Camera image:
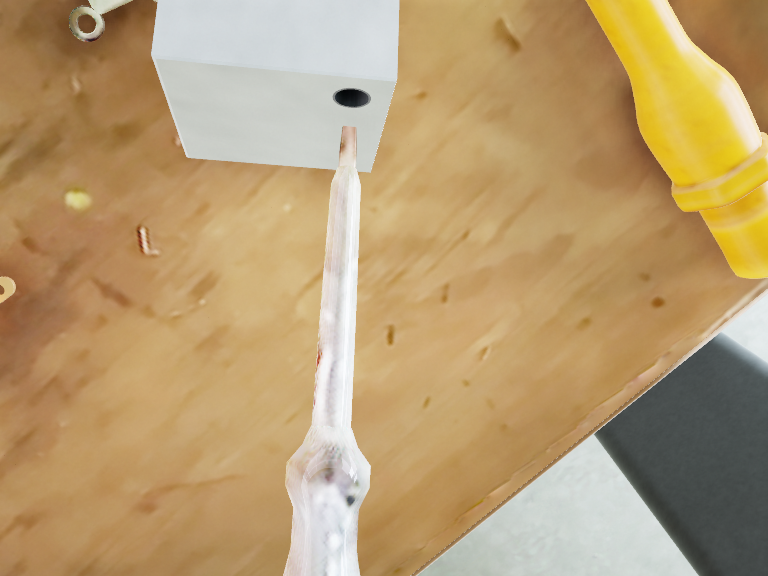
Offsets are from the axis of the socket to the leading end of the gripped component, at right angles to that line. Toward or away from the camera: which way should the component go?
Away from the camera
